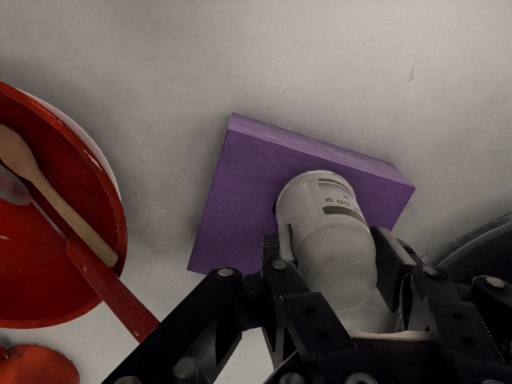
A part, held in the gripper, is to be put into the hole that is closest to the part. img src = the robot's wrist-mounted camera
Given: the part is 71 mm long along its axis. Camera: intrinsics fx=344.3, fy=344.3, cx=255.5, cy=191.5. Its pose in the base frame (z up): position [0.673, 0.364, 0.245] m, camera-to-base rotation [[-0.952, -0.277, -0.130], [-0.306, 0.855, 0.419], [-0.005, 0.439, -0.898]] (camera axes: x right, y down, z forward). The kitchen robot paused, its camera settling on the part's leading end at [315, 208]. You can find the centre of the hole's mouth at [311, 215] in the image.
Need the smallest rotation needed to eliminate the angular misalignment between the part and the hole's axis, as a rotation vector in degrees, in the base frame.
[-4, -2, 0]
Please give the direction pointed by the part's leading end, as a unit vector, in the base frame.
[-0.04, 0.07, -1.00]
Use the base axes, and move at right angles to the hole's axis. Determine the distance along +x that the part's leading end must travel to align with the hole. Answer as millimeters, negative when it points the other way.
-1.1
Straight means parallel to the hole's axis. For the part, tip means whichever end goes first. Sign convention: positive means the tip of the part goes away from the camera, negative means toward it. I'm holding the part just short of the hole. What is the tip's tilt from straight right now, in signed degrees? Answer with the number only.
4
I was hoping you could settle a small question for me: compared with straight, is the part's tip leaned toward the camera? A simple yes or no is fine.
No
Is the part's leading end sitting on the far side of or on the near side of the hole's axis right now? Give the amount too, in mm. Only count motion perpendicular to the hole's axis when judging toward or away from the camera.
Near side, 6.3 mm
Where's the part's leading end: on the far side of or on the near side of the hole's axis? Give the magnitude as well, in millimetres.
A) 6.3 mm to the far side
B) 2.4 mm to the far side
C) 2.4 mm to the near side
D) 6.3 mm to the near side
D
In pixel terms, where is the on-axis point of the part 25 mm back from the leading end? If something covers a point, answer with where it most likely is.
[322, 228]
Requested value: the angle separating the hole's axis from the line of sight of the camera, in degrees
31°
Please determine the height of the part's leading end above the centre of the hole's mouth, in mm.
4.4 mm
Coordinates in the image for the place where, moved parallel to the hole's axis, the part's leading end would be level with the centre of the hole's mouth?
[314, 204]
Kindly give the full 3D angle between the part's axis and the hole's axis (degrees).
4°
